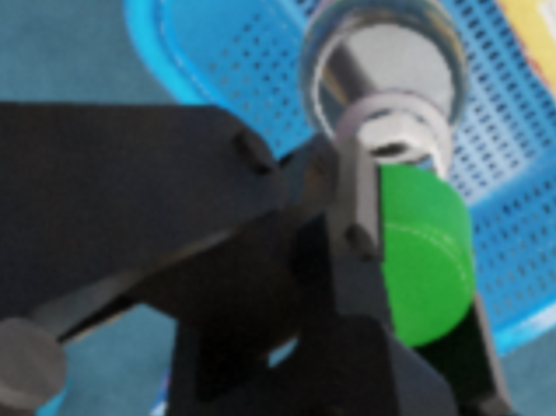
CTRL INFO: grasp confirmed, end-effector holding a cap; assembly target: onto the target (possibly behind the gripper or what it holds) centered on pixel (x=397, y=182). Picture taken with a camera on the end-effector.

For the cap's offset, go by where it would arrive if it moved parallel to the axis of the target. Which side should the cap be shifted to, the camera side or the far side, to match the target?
The far side, 5.3 mm.
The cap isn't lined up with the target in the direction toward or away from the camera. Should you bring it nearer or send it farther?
Farther
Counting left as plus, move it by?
-1.9 mm
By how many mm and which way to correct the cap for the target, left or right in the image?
1.9 mm right
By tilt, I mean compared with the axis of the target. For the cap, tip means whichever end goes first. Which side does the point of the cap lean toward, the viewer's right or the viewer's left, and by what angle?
The viewer's right, 7°
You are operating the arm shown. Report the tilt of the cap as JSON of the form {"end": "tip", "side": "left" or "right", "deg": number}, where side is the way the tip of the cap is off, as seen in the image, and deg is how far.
{"end": "tip", "side": "right", "deg": 7}
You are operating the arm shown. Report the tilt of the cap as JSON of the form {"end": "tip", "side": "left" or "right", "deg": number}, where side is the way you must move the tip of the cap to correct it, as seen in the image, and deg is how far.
{"end": "tip", "side": "left", "deg": 7}
